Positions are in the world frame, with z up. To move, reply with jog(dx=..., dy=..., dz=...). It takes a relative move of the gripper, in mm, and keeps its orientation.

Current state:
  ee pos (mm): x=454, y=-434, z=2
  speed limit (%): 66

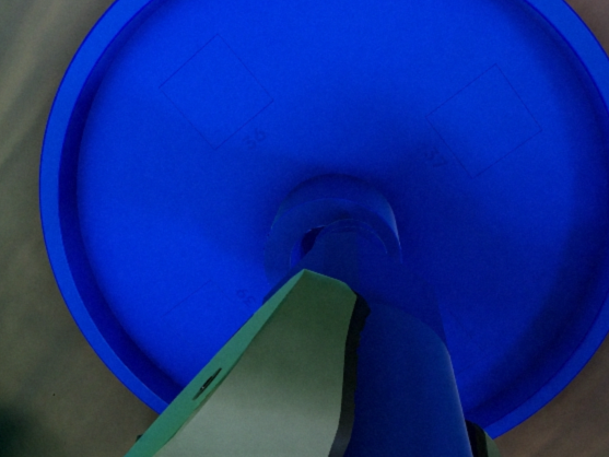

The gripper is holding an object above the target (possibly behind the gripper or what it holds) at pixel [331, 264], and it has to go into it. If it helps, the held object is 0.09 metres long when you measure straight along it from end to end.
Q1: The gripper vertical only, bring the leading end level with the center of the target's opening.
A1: jog(dx=0, dy=0, dz=-5)
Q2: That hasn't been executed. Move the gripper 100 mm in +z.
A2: jog(dx=0, dy=0, dz=100)
